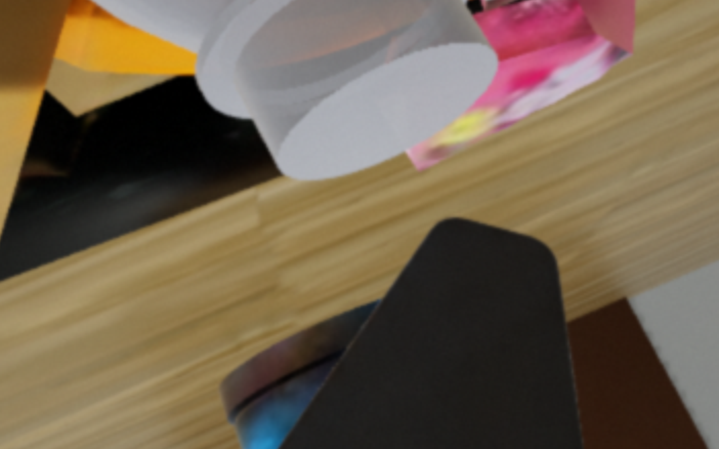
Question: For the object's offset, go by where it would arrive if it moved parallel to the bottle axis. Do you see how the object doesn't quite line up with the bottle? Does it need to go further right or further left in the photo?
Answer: It needs to go further right.

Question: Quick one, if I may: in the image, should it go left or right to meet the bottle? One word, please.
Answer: right

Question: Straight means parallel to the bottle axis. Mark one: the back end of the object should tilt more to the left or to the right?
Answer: right
